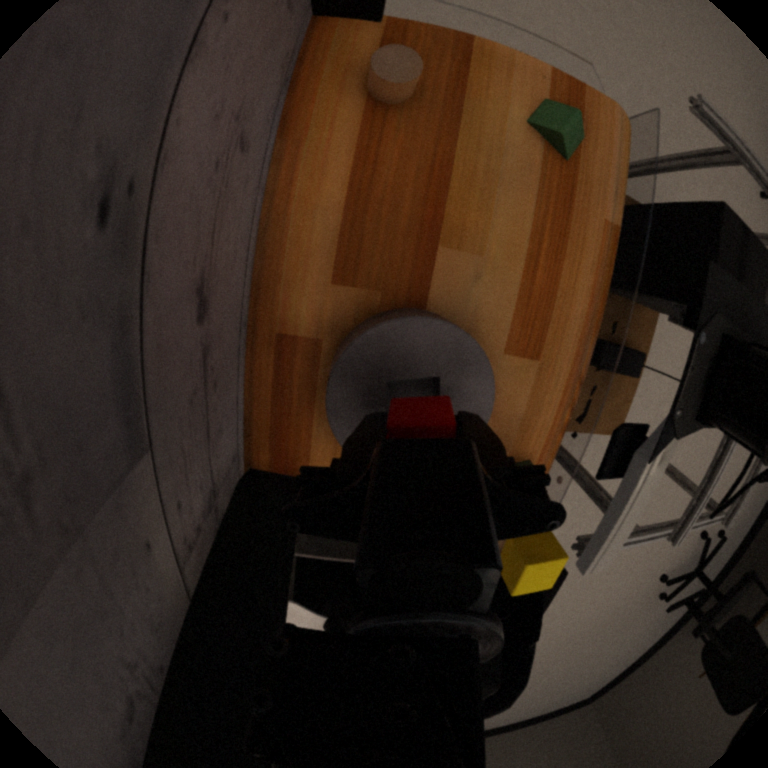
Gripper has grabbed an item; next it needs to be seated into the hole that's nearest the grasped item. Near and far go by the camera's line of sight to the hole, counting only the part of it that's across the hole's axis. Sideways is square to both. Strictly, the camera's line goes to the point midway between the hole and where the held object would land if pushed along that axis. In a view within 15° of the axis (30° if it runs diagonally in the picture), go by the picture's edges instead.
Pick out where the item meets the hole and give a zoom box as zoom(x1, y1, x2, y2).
zoom(380, 350, 490, 460)
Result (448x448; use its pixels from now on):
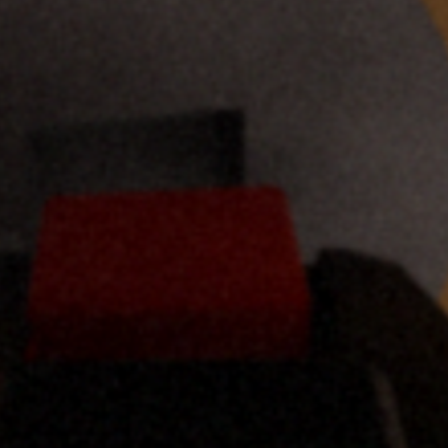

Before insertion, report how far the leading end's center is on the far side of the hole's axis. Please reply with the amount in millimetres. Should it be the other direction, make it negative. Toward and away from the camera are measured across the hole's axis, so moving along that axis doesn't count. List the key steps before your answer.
Leading end at (169, 290), hole at (137, 218)
Gap along the axis ≈ 21.8 mm
Pushed straight in, it lands at (139, 220)
Its miss has a component of 2.7 px further from the camera
Scale that way ≈ 6.41 px/mm
Offset = 2.7 / 6.41 = 0.4 mm
Answer: 0.4

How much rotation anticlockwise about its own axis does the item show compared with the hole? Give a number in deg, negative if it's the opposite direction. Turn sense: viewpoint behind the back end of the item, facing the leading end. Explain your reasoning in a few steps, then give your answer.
Across its leading end, its midline runs from (52, 295) to (285, 284)
Matched to the hole, that would run from (52, 292) to (285, 288)
So it's rolled about 2° anticlockwise
Answer: 2

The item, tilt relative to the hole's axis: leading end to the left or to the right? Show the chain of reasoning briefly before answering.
Leading end at (169, 290)
10 mm back along its center line: (169, 331)
If it were straight, that would be at (184, 327)
The difference has a component of 15.8 px to the left
At about 8.33 px/mm, that's 15.8 / 8.33 = 1.9 mm
Its back end leans asin(1.9 / 10) = 11° that way, so its leading end points to the right
Answer: right

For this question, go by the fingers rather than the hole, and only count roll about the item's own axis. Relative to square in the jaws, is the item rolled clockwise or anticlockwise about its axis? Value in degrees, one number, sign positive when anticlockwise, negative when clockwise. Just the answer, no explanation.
3

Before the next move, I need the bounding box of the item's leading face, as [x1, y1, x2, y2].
[43, 179, 285, 390]

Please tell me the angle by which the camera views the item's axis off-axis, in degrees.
30 deg

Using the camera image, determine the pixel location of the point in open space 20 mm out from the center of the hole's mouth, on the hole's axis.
(164, 281)

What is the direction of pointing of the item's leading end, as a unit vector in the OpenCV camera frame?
[0.09, -0.40, 0.91]

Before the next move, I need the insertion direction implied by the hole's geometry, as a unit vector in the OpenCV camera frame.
[-0.09, -0.35, 0.93]
